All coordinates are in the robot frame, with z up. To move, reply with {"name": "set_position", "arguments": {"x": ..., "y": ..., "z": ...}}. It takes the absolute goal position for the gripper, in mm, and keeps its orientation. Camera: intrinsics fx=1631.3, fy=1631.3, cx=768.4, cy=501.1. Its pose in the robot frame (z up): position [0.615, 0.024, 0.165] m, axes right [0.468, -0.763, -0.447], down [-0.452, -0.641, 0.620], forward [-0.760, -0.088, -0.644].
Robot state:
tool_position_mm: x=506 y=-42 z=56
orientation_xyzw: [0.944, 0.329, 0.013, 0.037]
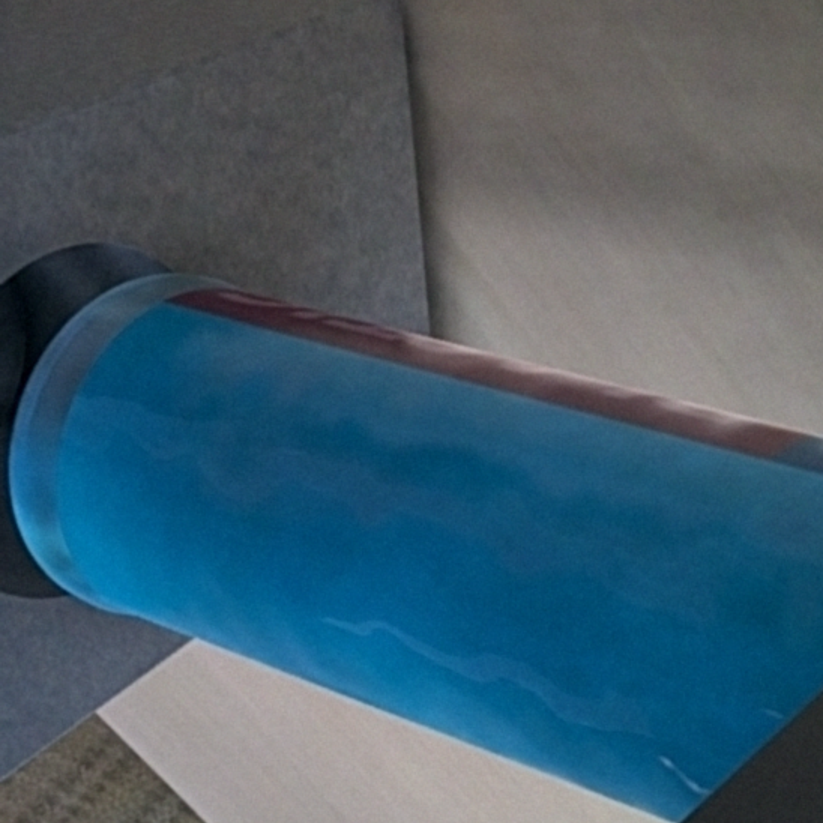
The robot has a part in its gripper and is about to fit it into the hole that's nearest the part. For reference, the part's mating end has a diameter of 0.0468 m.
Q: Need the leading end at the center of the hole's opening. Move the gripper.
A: {"name": "set_position", "arguments": {"x": 506, "y": -34, "z": 60}}
